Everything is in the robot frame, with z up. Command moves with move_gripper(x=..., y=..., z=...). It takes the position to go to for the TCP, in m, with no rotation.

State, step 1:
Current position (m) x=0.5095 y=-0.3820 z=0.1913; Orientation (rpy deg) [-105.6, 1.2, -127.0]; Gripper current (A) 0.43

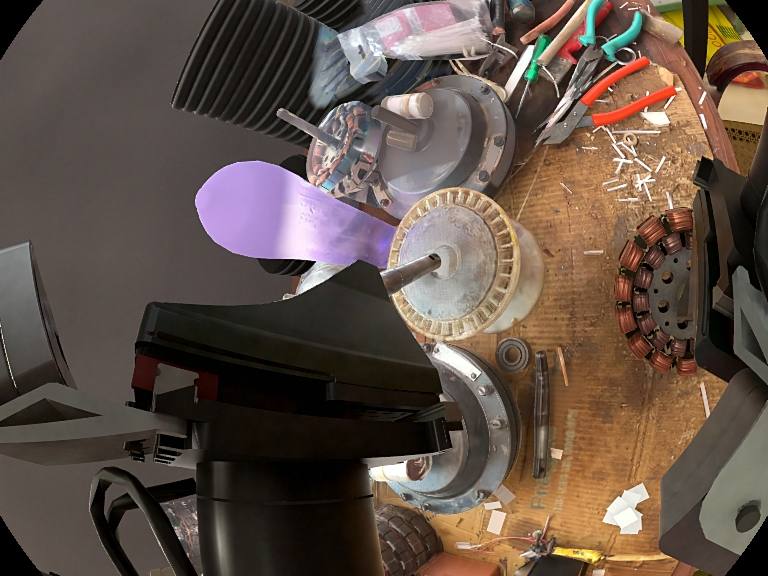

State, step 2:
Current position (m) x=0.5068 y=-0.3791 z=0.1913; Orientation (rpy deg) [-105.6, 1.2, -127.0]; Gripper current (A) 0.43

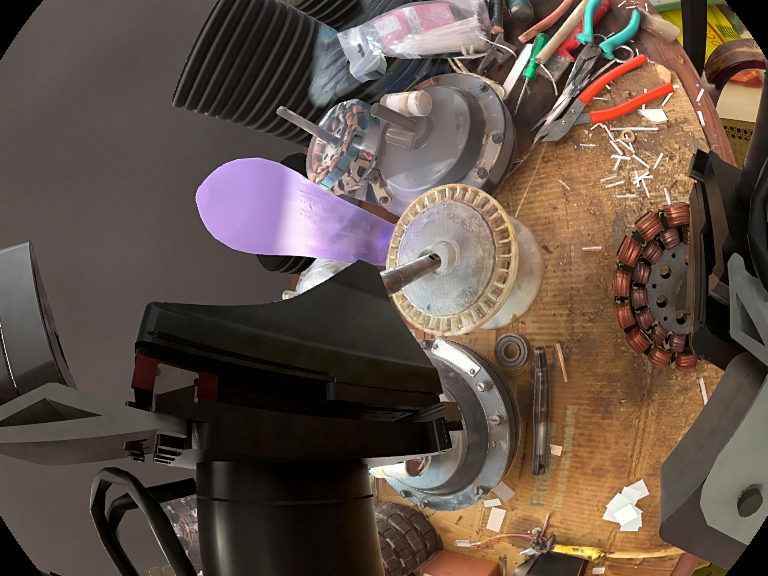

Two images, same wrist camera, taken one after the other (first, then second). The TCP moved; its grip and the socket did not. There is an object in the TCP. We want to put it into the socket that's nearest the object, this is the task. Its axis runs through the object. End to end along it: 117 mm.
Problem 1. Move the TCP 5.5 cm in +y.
move_gripper(x=0.5068, y=-0.3241, z=0.1913)
